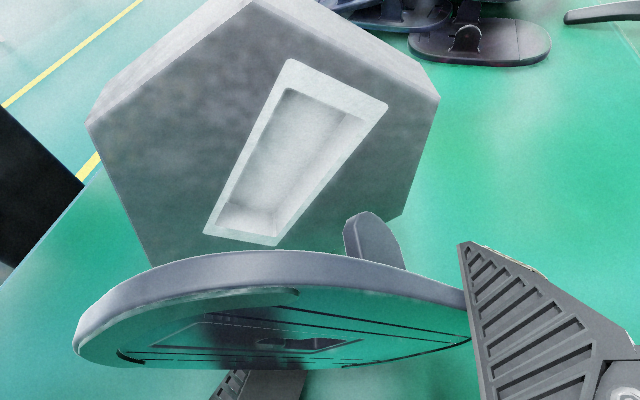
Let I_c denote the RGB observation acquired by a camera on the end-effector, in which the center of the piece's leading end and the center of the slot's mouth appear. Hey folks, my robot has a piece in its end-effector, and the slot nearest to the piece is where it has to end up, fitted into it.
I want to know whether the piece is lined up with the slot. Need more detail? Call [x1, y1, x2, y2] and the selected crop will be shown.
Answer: [120, 10, 510, 400]
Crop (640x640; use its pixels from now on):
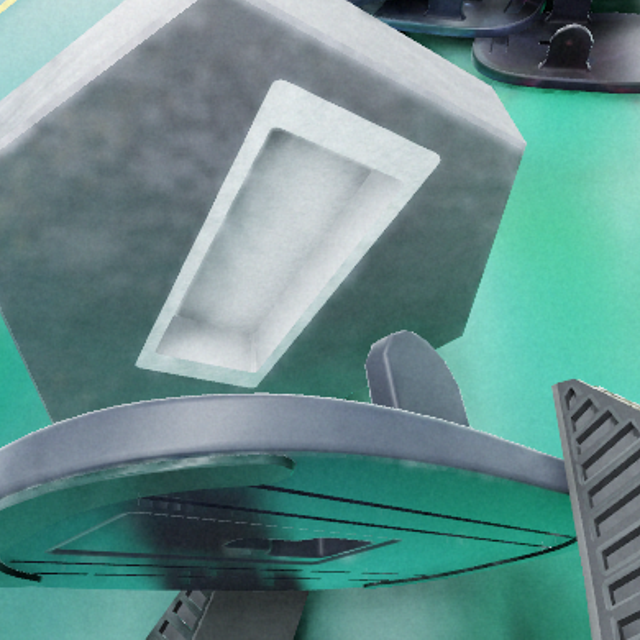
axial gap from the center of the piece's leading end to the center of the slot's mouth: 23 mm
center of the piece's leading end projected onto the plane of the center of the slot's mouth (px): [286, 310]
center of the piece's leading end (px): [293, 398]
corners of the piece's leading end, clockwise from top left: [186, 443], [399, 322], [432, 340], [220, 450]
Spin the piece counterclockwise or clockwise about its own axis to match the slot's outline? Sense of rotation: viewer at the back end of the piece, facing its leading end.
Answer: counterclockwise
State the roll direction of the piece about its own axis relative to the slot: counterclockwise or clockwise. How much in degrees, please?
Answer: clockwise, 15°
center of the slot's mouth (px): [262, 280]
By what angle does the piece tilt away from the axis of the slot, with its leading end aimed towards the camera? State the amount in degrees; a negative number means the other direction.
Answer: 5
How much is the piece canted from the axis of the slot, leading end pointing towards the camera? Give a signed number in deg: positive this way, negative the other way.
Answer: 5
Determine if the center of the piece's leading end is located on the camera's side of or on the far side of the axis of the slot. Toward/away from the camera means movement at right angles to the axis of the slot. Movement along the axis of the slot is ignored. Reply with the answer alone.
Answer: far side
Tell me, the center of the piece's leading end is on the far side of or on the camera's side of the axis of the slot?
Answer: far side
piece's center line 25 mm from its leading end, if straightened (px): [303, 522]
